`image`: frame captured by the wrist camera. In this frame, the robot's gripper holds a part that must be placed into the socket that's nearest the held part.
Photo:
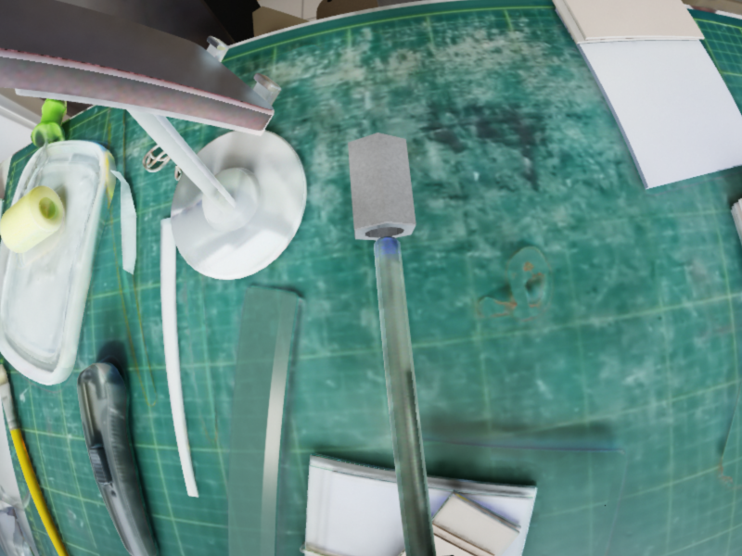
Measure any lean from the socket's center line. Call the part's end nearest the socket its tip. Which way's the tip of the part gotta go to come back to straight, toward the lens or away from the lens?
Toward
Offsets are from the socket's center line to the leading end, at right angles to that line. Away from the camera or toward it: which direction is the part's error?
Toward the camera.
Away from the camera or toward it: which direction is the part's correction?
Away from the camera.
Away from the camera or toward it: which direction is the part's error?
Toward the camera.
